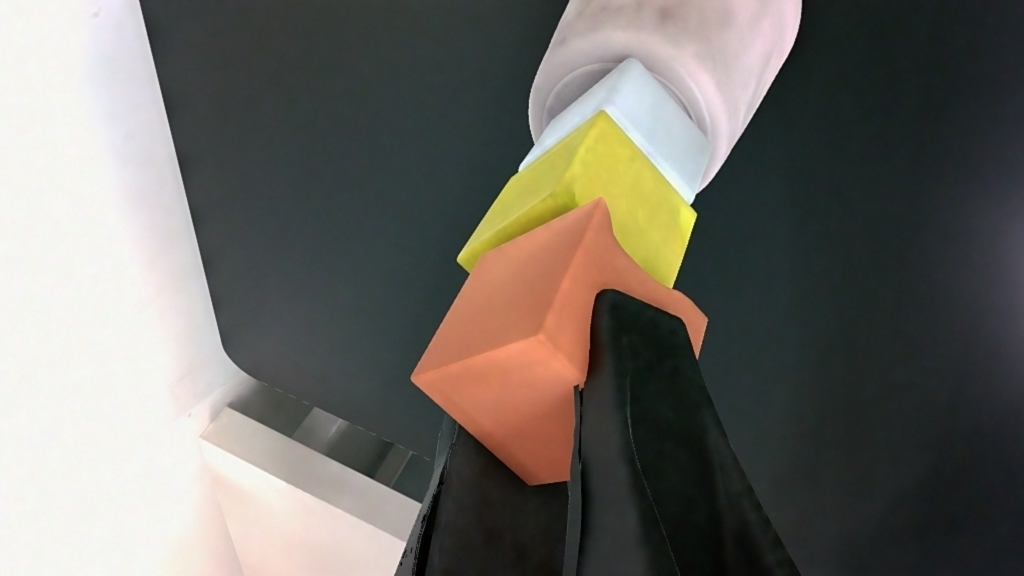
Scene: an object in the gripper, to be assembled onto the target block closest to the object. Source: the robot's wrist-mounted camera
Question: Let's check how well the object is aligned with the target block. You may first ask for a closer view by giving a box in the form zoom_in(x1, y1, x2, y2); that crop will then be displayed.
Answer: zoom_in(310, 6, 880, 576)
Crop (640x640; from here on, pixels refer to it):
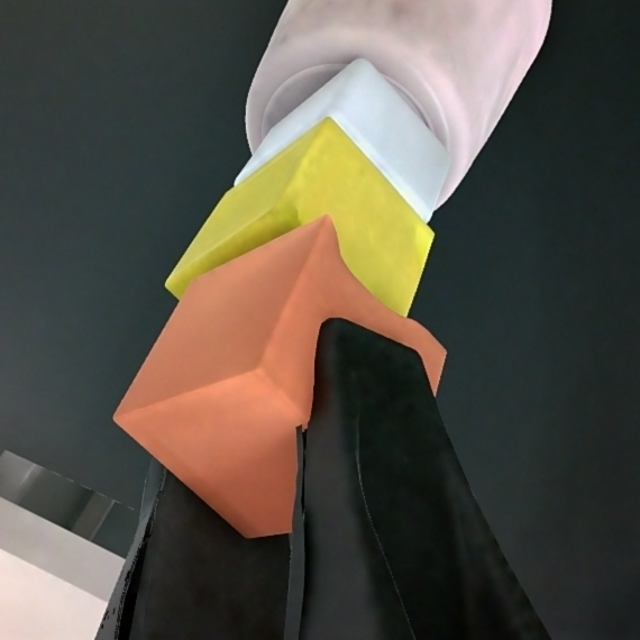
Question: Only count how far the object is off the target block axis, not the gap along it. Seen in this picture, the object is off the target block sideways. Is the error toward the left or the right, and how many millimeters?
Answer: Toward the right, 6.7 mm
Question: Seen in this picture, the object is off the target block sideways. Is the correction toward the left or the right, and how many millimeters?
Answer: Toward the left, 6.7 mm
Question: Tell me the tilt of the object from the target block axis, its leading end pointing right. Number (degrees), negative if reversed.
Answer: -1.4
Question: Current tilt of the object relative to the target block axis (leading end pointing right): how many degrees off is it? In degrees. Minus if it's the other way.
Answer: -1.4
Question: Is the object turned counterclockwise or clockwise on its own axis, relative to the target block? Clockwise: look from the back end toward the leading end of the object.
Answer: clockwise
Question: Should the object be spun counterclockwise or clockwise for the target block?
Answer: Counterclockwise
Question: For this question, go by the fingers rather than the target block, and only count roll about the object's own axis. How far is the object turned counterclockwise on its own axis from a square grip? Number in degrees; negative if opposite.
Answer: -5.3
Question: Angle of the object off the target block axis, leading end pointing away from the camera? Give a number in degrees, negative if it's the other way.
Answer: -1.9
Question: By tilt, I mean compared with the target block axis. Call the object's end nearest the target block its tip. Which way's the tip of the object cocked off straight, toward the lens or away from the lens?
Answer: Toward
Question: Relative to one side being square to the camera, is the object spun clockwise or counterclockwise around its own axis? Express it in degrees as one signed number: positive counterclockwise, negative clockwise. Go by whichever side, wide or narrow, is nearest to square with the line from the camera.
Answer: -34.8
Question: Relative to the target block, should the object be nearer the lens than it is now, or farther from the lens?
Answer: Farther
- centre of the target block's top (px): (275, 313)
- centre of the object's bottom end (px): (315, 312)
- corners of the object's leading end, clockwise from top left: (191, 277), (329, 209), (449, 351), (304, 393)
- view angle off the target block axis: 47.4°
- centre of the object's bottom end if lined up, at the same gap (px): (272, 319)
